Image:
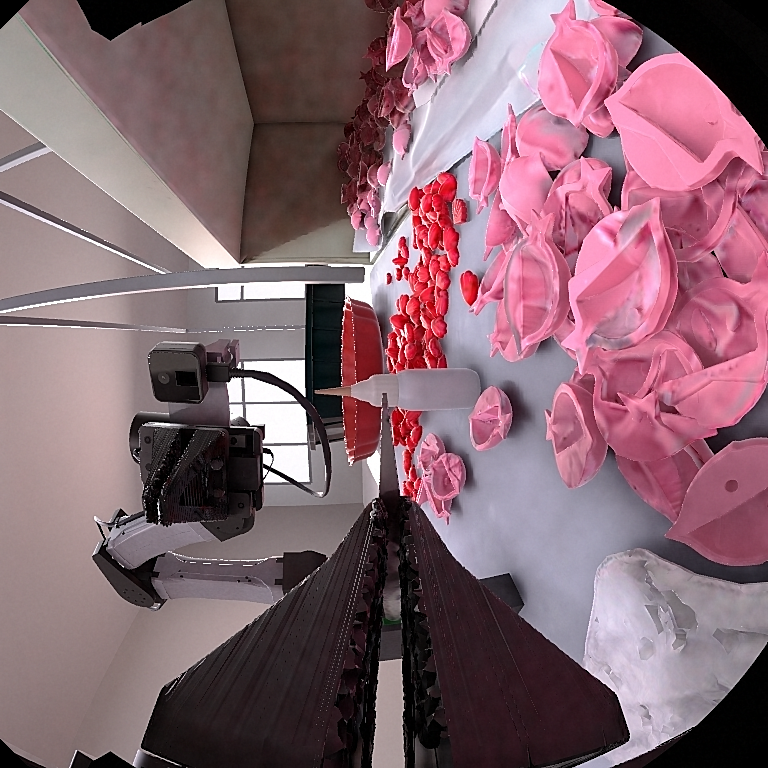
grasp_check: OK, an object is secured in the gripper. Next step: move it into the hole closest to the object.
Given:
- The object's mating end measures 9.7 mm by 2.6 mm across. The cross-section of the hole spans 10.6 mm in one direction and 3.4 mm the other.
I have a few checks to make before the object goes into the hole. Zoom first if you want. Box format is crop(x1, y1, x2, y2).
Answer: crop(360, 550, 460, 650)
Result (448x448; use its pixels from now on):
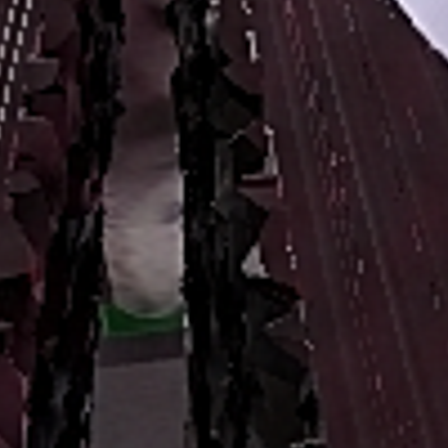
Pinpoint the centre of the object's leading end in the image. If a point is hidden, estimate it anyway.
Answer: [159, 307]
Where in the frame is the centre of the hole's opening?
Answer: [159, 314]
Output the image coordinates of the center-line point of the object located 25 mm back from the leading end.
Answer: [154, 207]
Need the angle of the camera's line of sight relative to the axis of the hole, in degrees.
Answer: 27
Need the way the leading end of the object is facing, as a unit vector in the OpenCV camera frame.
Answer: [0.04, 0.86, 0.51]
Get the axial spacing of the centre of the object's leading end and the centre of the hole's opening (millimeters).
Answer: 1.6
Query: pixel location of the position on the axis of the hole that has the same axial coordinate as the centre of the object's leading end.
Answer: [160, 307]
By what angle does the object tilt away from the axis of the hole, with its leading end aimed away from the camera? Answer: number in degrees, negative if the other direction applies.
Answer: 6
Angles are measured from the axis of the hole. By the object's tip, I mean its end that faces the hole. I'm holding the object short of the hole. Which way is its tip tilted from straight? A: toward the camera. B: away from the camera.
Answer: B
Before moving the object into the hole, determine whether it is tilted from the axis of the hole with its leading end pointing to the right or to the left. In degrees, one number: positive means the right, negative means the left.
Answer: 5
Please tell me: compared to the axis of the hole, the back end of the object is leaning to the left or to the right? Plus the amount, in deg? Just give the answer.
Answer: 5° left
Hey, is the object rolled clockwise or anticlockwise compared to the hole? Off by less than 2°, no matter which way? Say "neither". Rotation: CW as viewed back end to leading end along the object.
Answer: clockwise
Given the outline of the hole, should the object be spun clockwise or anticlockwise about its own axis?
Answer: anticlockwise
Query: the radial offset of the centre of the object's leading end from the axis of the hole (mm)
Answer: 0.1
